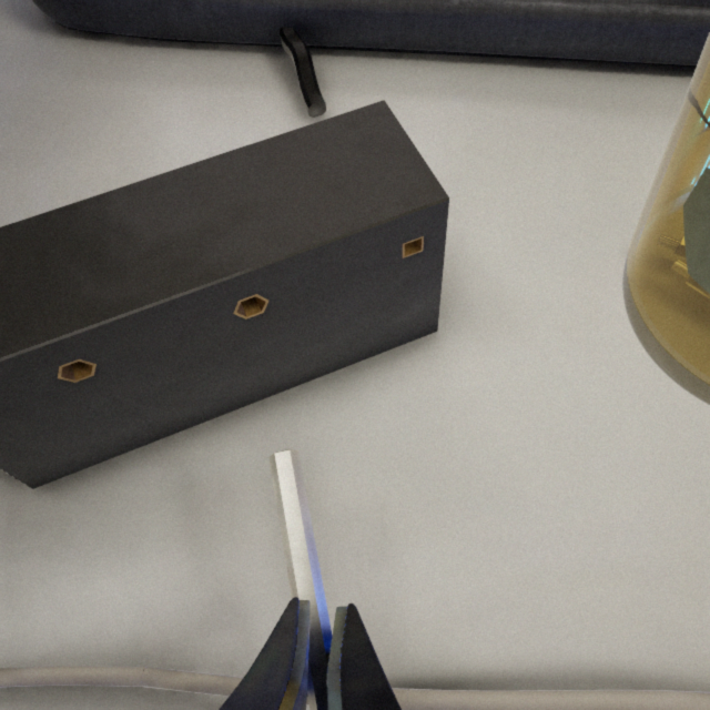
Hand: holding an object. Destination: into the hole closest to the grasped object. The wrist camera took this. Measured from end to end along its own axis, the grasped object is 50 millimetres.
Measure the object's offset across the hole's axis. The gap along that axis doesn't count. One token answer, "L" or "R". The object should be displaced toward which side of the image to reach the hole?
R
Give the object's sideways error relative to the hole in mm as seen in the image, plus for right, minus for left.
-4.3 mm
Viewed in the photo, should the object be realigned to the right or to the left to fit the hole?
Right
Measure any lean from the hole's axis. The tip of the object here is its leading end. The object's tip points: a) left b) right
b
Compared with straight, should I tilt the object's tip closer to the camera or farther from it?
Farther from the camera.
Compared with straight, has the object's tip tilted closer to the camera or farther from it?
Closer to the camera.
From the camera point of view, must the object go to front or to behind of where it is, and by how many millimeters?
To front, 3.2 mm
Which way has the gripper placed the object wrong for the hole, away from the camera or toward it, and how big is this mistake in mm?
Away from the camera, 3.2 mm.
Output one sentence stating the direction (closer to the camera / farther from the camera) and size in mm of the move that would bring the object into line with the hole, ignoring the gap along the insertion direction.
Move it 3.2 mm closer to the camera.
